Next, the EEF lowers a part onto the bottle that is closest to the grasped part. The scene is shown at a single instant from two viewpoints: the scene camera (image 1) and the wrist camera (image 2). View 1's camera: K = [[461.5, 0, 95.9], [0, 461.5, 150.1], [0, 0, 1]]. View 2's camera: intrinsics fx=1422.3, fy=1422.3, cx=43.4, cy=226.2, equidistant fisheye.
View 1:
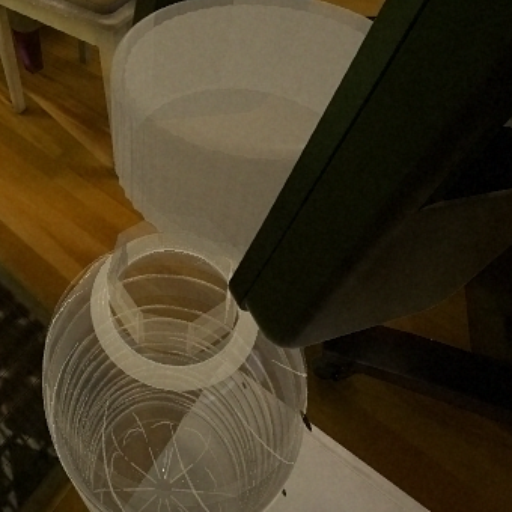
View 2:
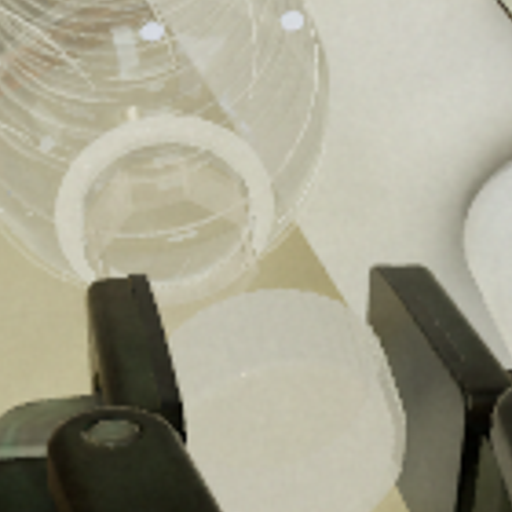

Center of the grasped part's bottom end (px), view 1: (239, 154)
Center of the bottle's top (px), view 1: (174, 265)
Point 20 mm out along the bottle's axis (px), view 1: (178, 189)
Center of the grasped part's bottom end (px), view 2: (265, 388)
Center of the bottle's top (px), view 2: (174, 264)
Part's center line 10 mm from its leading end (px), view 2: (279, 443)
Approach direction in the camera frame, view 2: [-0.03, -0.54, 0.84]
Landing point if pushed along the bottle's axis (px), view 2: (229, 238)
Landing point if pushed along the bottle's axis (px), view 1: (214, 295)
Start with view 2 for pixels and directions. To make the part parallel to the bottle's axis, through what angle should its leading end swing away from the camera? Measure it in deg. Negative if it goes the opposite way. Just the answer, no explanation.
0
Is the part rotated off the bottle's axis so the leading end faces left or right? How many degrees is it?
0°
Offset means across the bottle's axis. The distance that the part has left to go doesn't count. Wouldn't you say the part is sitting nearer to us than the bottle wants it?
Yes
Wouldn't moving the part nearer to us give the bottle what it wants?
No
